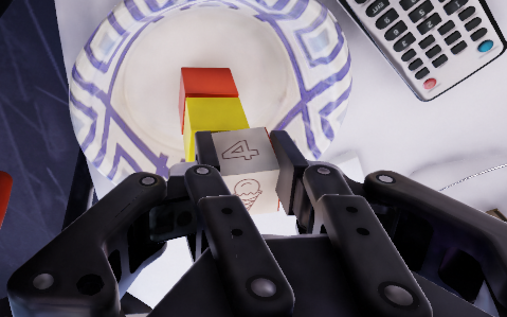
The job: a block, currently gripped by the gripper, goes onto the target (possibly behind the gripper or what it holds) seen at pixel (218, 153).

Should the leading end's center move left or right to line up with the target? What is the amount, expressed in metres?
left, 0.0081 m

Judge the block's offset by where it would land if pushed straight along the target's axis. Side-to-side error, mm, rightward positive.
8.1 mm

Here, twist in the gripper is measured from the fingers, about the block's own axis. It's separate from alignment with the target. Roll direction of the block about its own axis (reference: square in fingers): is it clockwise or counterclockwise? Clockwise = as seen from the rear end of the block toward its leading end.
counterclockwise

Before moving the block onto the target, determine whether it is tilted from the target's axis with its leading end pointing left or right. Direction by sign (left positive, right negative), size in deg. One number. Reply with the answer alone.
0

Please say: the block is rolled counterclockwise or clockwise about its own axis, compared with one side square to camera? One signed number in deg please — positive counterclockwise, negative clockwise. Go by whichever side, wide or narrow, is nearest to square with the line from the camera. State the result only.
-10

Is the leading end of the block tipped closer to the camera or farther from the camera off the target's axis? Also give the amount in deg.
farther, 1 degree

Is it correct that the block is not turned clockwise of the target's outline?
Yes

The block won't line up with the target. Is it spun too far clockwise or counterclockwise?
It's spun 9° too far counterclockwise.

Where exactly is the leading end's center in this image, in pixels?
(234, 151)

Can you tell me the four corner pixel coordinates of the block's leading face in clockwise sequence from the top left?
(202, 133), (265, 125), (263, 168), (206, 175)

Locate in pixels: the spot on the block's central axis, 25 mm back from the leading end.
(244, 189)

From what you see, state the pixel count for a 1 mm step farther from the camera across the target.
1.5

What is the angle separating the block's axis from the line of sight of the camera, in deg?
43 degrees

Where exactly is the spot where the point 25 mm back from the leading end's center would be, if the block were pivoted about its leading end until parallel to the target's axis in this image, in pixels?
(245, 189)

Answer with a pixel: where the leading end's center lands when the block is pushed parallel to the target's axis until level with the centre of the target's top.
(234, 149)
